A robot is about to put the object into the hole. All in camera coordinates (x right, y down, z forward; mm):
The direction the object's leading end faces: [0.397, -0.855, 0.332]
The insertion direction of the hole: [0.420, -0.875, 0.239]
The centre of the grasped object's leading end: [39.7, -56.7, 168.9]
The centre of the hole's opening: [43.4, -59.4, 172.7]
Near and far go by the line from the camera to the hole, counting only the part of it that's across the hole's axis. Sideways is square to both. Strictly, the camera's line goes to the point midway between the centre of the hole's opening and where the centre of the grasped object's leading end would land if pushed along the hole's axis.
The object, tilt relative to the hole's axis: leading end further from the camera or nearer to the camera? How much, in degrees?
5 degrees further
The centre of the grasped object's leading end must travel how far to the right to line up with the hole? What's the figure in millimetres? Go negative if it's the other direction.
2.0
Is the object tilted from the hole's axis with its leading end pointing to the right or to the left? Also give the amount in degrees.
1 degree left
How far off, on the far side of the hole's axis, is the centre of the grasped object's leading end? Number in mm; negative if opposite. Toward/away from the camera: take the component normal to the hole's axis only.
-2.9
